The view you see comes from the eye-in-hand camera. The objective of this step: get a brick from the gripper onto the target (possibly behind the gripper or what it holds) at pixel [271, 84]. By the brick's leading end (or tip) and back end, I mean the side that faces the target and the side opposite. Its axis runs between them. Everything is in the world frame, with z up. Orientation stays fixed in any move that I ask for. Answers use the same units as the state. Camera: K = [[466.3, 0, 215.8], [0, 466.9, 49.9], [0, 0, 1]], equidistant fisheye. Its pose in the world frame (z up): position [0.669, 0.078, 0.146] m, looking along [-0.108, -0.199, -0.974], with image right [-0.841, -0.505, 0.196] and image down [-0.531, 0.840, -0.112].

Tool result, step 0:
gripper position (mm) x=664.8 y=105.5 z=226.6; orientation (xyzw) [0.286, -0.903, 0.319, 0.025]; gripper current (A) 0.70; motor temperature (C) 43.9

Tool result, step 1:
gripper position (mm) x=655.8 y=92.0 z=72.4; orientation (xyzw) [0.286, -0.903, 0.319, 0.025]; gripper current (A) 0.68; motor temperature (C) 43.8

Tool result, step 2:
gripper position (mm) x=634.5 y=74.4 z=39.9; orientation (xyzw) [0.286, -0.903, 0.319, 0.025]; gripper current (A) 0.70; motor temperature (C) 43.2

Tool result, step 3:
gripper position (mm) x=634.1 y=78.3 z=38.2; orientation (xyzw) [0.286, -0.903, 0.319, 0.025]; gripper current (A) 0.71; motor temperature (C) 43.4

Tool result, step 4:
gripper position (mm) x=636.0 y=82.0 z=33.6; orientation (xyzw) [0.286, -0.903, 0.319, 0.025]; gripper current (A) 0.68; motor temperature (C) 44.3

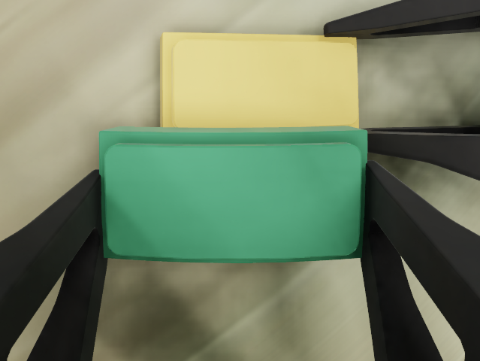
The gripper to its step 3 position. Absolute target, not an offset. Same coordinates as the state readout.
x=634.1 y=78.3 z=38.2

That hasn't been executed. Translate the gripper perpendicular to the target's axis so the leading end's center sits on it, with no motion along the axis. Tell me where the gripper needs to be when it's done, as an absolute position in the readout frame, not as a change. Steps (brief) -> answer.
Now at x=636.0 y=82.0 z=33.6
Move by x=2.6 y=-31.0 z=0.0
x: 636.0 + 2.6 = 638.6
y: 82.0 - 31.0 = 51.0
z: 33.6 + 0.0 = 33.6
Answer: x=638.6 y=51.0 z=33.6

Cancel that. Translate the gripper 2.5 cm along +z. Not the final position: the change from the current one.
x=0.0 y=0.0 z=25.0
